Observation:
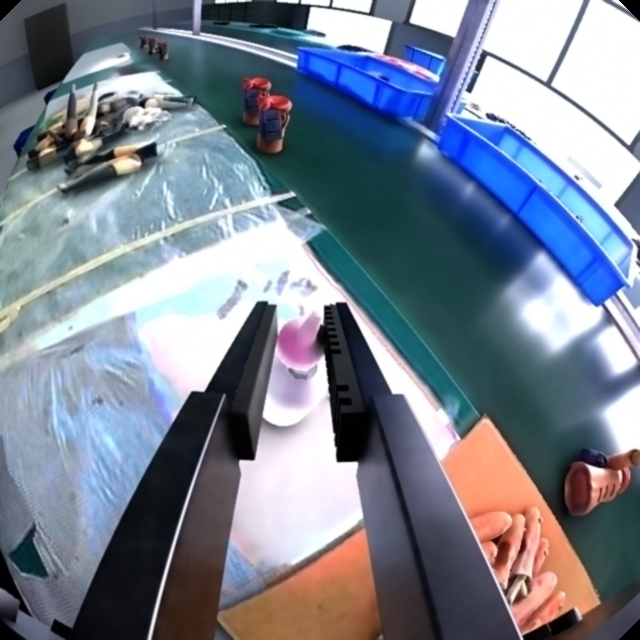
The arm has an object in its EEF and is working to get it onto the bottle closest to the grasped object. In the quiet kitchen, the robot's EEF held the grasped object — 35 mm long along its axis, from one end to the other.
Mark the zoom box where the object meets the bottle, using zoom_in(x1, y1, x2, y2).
zoom_in(180, 180, 430, 430)
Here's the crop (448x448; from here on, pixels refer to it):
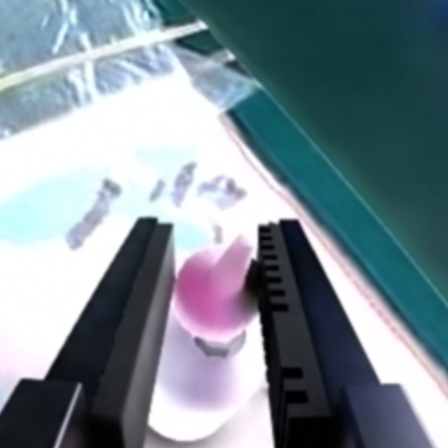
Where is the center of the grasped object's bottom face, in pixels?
[214, 299]
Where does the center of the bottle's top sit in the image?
[220, 325]
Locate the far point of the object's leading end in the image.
[225, 260]
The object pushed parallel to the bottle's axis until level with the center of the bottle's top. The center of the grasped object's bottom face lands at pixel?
[202, 350]
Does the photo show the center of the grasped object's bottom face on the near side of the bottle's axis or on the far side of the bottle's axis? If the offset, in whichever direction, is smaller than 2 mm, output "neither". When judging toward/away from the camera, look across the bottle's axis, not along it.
near side
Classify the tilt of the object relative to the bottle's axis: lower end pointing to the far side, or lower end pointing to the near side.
far side
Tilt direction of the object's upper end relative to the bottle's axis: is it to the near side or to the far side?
near side
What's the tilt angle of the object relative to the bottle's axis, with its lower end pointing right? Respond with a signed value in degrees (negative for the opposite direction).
-4
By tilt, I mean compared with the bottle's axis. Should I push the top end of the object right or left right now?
Left
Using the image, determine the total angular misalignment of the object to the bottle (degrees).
12°
